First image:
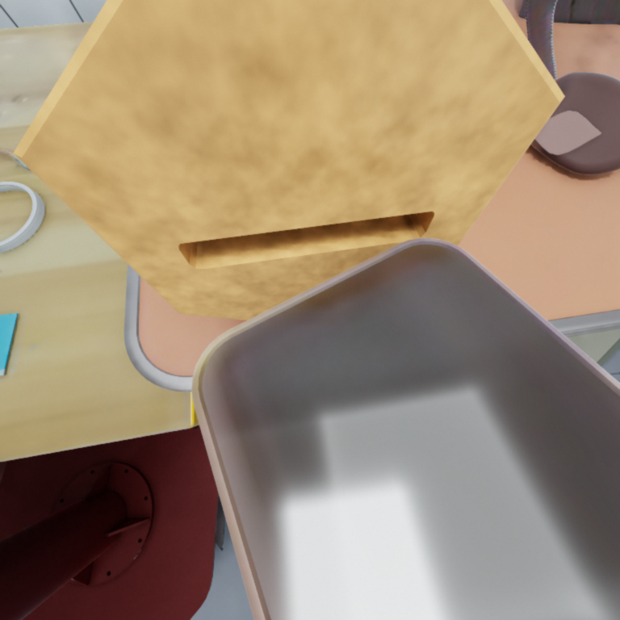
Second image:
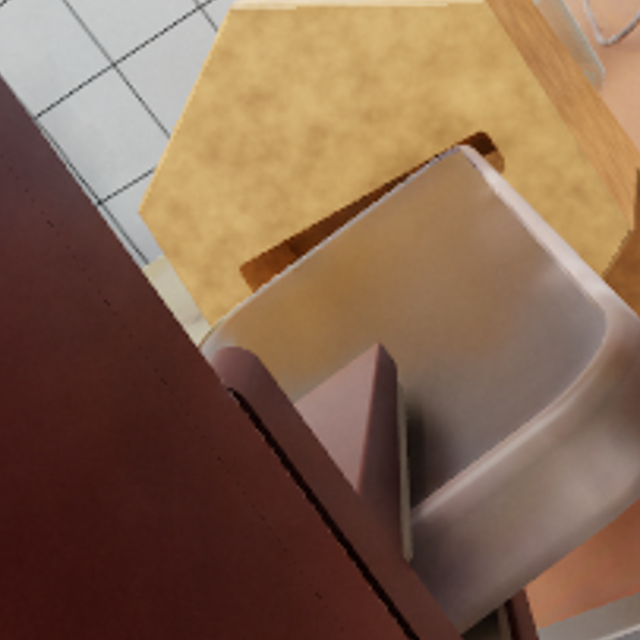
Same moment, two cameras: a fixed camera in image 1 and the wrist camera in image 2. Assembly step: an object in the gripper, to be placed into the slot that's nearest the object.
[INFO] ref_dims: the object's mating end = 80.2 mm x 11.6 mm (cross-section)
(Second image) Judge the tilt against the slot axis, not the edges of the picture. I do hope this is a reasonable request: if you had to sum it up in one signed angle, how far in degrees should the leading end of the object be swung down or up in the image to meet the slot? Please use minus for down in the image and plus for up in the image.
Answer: +11.5°
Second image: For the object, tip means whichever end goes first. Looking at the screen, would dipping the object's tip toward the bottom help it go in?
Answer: No
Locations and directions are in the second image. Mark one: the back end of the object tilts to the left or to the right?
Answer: right
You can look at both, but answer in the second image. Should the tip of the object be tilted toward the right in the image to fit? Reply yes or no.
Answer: yes
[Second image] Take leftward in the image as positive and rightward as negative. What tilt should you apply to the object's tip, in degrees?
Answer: -15.1°
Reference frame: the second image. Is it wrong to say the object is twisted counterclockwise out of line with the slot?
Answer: No
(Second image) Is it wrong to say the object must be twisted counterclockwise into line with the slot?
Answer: Yes
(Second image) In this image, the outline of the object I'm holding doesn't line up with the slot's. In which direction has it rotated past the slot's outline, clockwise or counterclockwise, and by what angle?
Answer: Counterclockwise, 4.1°.
